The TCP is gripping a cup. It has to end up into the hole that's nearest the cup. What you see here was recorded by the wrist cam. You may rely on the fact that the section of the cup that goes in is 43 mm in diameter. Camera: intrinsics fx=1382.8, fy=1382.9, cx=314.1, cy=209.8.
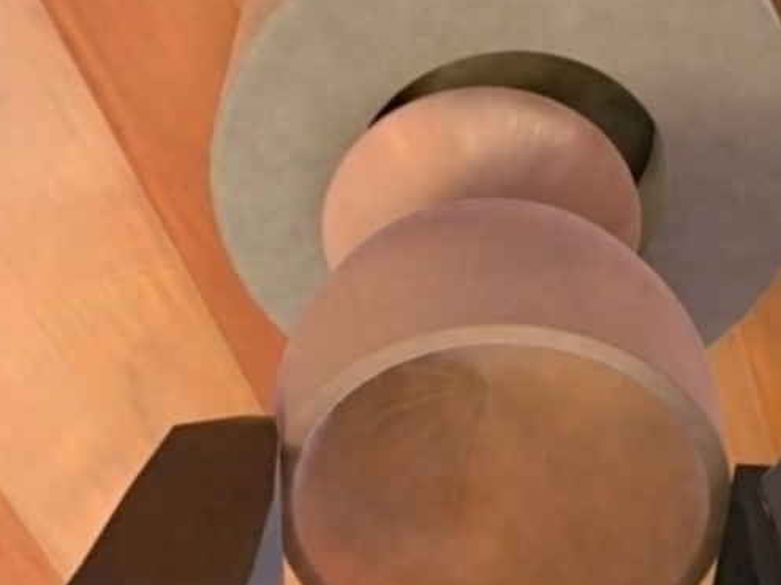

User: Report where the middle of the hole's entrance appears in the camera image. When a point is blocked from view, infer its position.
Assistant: [508, 192]
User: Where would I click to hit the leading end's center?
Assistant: [479, 223]
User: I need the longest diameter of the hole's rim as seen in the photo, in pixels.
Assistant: 320 px
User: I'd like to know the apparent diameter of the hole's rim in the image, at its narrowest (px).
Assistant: 264 px
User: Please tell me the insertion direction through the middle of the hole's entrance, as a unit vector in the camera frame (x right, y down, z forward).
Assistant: [0.06, -0.56, 0.83]
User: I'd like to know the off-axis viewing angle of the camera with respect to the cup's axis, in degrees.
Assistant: 31 degrees
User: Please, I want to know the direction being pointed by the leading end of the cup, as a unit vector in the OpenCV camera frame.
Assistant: [0.07, -0.50, 0.86]
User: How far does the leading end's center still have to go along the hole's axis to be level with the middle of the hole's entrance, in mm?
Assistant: 3.7 mm
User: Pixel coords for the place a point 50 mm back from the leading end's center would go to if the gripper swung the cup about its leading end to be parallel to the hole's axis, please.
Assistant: [496, 486]
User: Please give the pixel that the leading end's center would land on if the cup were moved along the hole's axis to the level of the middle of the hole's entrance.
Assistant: [478, 208]
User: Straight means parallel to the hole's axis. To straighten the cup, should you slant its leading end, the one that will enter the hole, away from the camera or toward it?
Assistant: toward
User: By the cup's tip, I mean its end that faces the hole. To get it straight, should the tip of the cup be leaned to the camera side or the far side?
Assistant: Lean it 4° to the camera side.
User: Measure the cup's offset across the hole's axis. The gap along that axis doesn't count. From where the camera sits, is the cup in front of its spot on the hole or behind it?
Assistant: behind
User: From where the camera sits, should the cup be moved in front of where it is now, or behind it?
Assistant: in front
